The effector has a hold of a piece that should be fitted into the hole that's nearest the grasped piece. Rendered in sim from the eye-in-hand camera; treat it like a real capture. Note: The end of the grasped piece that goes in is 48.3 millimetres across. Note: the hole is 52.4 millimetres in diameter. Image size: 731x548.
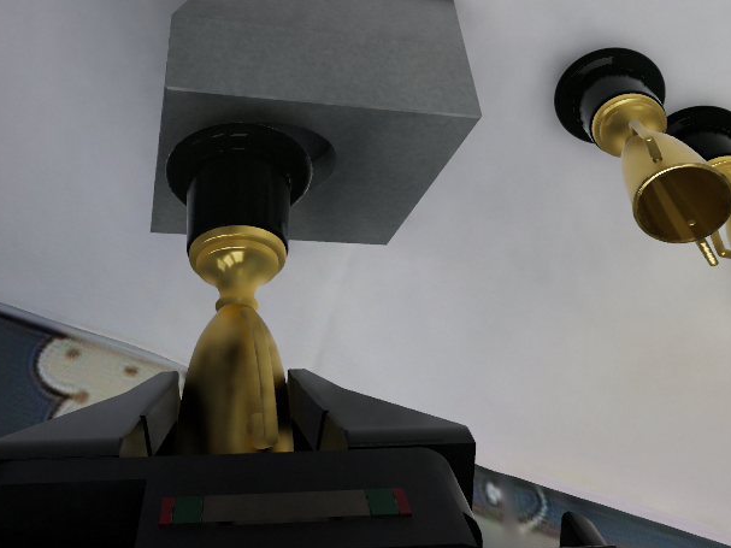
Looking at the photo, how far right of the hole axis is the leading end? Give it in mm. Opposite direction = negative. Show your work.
Leading end at x=239, y=172, hole at x=264, y=163
Gap along the axis ≈ 12.0 mm
Pushed straight in, it lands at x=239, y=142
Its miss has a component of 24.4 px left
Scale that way ≈ 2.86 px/mm
Offset = 24.4 / 2.86 = 8.5 mm
So: -8.5
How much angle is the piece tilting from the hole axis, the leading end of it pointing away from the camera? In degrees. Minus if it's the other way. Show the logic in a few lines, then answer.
If it were straight, the piece would be seen about 59° from end-on
It's seen about 50° from end-on
Its tail end leans 59 - 50 = 9° toward the camera, so its leading end points away from the camera
So: 9
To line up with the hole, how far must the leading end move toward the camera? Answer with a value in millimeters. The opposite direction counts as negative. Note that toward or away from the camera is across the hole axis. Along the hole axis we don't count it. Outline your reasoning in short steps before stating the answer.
Leading end at x=239, y=172, hole at x=264, y=163
Gap along the axis ≈ 12.0 mm
Pushed straight in, it lands at x=239, y=142
Its miss has a component of 21.8 px toward the camera
Scale that way ≈ 1.53 px/mm
Offset = 21.8 / 1.53 = 14.2 mm
So: -14.2
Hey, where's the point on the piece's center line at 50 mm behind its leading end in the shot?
x=236, y=310
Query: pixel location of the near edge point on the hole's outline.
x=264, y=122
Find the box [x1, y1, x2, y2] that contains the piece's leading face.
[165, 122, 311, 216]
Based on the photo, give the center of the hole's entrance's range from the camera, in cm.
24.9 cm
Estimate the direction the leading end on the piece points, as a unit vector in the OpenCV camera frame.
[-0.04, -0.70, 0.71]
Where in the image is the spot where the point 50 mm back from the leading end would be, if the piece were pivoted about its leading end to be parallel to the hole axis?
x=238, y=322
